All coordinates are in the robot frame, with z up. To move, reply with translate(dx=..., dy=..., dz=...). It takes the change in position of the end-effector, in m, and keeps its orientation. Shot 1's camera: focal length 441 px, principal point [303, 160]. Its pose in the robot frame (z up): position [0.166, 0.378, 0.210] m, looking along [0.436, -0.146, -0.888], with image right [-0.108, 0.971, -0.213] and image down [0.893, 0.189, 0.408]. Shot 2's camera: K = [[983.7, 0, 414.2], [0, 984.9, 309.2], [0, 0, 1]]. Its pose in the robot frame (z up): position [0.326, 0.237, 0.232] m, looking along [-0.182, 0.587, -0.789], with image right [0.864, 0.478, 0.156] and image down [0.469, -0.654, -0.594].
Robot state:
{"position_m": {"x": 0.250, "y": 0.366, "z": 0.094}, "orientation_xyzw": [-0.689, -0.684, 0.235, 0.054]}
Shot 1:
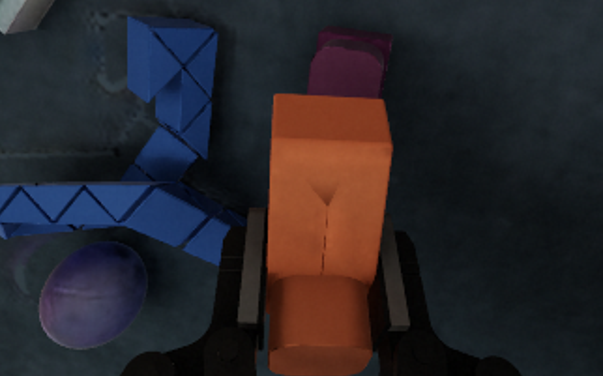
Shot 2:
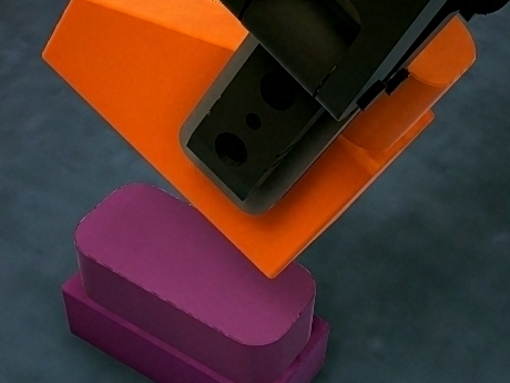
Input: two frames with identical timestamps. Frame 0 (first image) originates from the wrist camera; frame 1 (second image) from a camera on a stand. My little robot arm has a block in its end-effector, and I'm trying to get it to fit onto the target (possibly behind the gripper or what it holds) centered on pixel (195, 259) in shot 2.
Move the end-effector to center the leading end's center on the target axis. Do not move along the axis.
translate(dx=-0.002, dy=0.000, dz=0.000)
